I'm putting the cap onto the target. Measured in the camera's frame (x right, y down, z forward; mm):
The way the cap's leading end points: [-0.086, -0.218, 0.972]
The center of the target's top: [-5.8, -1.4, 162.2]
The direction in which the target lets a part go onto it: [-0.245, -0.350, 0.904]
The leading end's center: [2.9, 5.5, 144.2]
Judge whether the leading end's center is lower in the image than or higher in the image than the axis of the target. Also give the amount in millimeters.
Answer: Higher, 0.1 mm
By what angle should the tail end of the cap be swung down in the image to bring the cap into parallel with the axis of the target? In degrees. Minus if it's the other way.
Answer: 8
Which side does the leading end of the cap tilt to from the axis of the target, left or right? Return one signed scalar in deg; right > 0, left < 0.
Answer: 9
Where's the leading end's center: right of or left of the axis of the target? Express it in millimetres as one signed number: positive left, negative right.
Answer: -3.7
